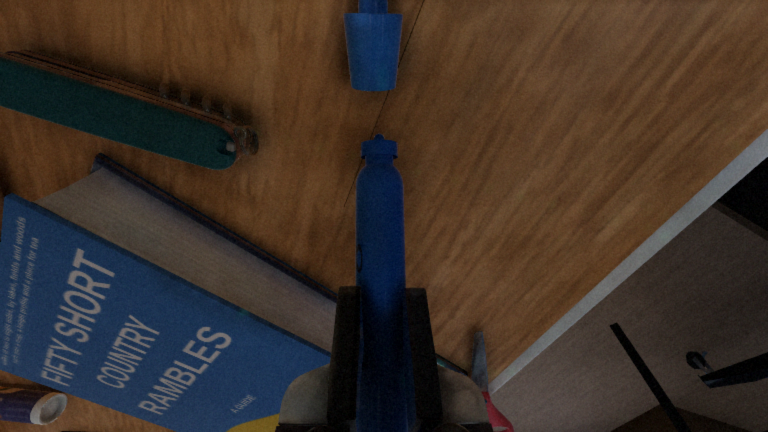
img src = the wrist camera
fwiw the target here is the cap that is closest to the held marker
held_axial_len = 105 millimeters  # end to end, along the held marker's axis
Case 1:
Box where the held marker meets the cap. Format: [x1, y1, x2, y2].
[260, 60, 470, 270]
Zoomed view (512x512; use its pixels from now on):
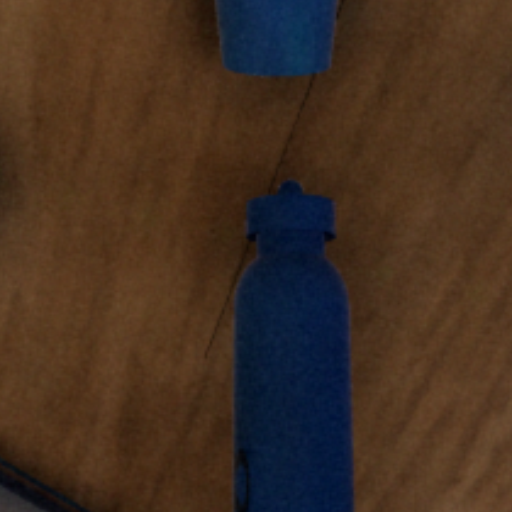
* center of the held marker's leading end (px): (290, 179)
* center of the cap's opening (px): (276, 65)
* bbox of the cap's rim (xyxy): [227, 57, 326, 75]
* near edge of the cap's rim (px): (276, 75)
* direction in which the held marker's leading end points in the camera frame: [-0.01, -1.00, -0.01]
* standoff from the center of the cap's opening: 14.1 mm
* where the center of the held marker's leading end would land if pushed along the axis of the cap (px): (290, 75)
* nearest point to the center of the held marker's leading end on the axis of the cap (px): (277, 165)

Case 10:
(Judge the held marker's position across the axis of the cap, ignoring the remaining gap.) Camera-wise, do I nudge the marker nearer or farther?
farther

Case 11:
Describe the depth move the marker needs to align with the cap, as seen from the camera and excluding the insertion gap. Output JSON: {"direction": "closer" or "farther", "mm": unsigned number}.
{"direction": "farther", "mm": 6.7}

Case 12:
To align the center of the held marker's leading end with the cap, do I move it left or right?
left

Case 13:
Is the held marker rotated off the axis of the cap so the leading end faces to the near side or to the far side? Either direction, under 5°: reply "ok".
far side

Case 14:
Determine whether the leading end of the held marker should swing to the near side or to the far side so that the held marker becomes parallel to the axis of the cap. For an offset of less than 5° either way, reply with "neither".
near side
